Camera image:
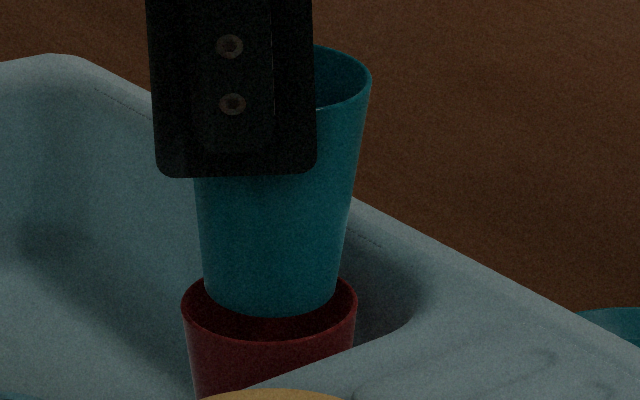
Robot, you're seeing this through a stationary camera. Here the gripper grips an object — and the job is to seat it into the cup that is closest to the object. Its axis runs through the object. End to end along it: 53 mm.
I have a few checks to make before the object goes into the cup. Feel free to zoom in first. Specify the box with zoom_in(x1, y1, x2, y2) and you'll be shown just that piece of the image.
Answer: zoom_in(130, 40, 490, 400)
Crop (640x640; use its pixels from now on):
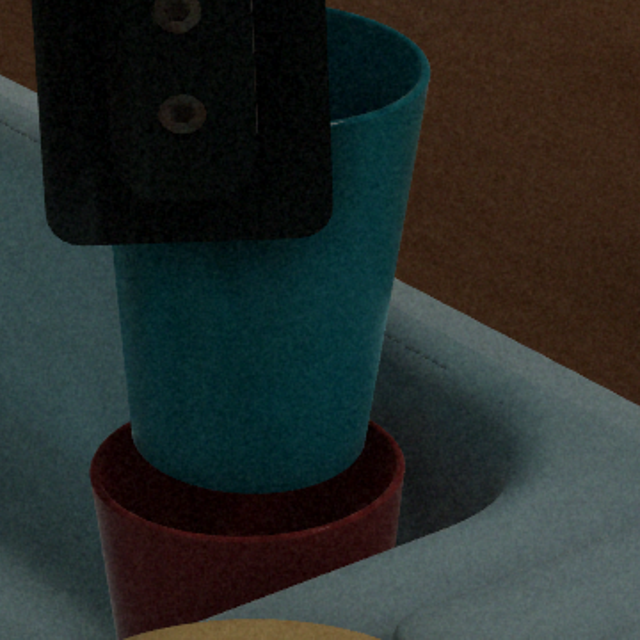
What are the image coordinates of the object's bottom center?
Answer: (248, 433)
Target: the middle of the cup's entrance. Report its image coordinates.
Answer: (247, 462)
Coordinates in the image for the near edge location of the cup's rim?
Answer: (249, 535)
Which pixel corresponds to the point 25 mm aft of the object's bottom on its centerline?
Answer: (254, 264)
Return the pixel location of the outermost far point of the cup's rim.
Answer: (246, 396)
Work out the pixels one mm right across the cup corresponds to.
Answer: 7.6
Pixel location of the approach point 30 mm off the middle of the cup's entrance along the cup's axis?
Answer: (243, 254)
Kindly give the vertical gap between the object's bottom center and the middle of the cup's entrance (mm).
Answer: 3.3 mm
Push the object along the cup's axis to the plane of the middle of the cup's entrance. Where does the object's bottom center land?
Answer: (249, 455)
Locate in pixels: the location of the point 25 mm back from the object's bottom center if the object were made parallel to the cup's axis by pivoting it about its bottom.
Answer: (245, 260)
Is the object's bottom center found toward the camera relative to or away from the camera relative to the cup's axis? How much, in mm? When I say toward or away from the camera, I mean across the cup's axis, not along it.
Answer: away, 2.0 mm
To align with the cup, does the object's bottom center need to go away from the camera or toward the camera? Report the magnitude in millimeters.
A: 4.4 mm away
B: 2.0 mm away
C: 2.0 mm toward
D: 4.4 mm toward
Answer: C
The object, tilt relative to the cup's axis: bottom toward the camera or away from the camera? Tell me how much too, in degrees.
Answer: away, 3.2°
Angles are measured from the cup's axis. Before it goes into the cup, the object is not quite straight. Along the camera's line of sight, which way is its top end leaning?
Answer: Toward the camera
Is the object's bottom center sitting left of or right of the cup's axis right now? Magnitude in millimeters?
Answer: right, 0.2 mm
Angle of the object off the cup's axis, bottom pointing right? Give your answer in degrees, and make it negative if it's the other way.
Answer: -2.8
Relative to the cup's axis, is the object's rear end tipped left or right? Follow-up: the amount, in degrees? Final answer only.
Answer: right, 2.8°
